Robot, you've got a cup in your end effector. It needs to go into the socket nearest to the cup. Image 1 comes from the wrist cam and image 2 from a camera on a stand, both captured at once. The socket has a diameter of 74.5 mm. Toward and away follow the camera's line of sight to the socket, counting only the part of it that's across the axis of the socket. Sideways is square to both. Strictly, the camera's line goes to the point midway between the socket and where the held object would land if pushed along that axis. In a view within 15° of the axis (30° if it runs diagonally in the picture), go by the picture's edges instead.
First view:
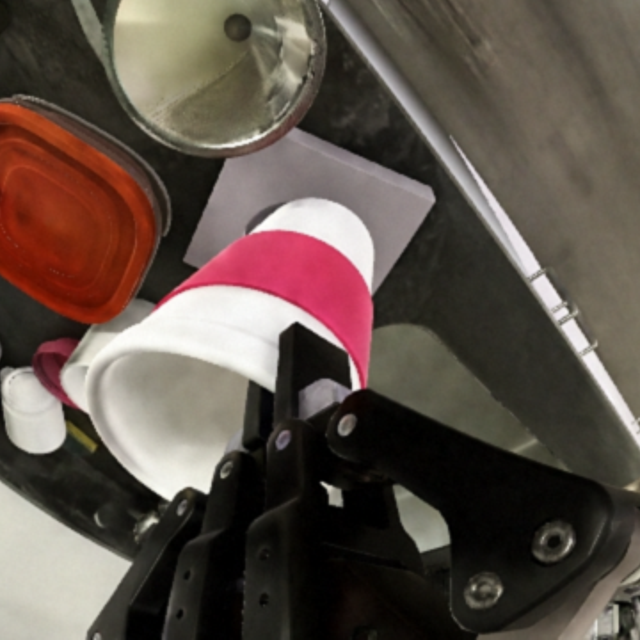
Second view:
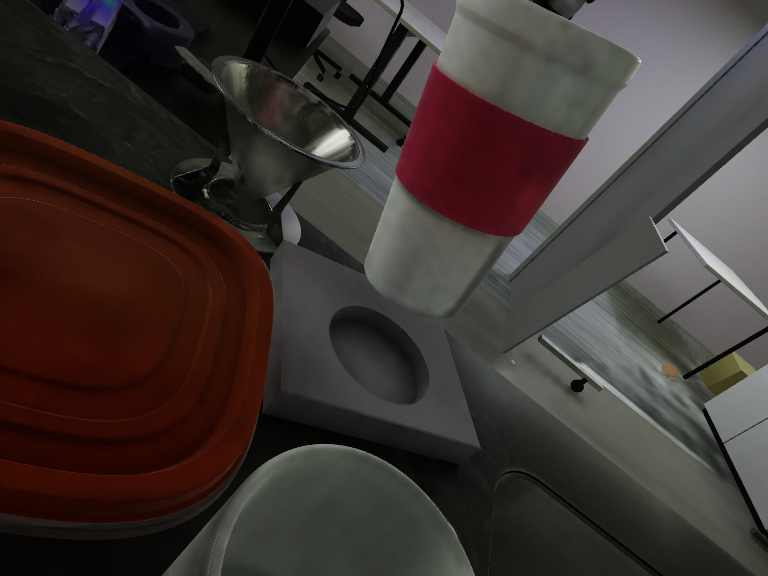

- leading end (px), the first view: [316, 250]
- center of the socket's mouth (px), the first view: [296, 249]
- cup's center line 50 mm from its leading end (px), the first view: [295, 291]
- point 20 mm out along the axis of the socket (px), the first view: [293, 266]
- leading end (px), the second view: [413, 284]
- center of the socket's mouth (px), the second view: [381, 352]
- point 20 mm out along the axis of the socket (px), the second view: [400, 331]
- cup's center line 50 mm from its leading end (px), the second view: [449, 217]
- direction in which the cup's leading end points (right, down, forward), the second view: [-0.38, 0.77, 0.52]
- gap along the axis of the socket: 36.7 mm
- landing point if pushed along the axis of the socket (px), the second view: [380, 321]
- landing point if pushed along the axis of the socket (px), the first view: [319, 219]

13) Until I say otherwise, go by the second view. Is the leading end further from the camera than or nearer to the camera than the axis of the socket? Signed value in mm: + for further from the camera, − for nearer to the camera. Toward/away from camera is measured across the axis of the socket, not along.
25.4

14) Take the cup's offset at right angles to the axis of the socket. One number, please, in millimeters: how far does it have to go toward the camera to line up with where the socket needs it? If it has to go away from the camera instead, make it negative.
+25.4 mm

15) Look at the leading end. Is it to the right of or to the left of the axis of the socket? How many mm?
left, 13.9 mm

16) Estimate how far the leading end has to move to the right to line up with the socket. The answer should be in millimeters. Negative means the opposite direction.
13.9

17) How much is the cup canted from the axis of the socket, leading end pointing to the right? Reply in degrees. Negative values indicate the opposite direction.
12

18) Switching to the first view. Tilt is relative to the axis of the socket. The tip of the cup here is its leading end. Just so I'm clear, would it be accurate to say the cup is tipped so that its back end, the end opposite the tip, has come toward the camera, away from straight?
Yes

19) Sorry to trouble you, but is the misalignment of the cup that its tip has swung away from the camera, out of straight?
Yes

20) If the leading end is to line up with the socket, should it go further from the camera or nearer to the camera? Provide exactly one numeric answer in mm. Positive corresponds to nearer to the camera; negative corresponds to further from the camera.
-26.0

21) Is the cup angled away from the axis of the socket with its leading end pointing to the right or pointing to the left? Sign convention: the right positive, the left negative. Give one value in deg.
10

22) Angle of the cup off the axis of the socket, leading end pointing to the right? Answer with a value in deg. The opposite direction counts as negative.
10
